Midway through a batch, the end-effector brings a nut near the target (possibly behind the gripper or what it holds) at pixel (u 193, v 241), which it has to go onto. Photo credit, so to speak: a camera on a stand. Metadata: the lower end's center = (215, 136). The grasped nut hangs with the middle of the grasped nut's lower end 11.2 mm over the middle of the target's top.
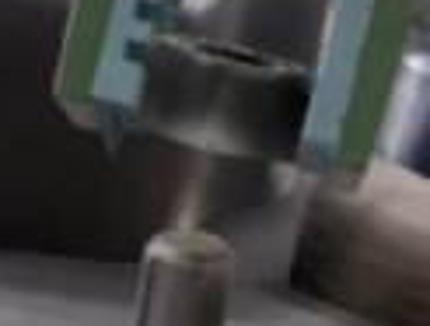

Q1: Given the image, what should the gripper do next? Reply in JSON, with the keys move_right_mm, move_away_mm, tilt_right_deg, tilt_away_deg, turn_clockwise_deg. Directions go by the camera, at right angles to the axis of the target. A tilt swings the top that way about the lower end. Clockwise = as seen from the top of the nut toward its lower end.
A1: {"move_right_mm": -0.6, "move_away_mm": -0.5, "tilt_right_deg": -4, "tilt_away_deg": -8, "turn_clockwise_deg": 0}
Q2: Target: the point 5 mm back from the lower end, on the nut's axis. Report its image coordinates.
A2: (227, 88)
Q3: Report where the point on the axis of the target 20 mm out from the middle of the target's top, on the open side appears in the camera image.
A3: (223, 51)
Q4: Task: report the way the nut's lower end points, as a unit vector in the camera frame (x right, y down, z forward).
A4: [-0.24, 0.96, 0.14]
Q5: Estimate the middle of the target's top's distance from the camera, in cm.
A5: 19.5 cm
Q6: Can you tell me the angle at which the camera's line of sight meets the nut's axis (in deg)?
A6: 81
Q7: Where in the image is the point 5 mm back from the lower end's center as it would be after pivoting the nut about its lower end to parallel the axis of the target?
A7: (223, 88)
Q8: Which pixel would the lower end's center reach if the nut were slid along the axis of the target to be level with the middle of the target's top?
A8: (198, 241)
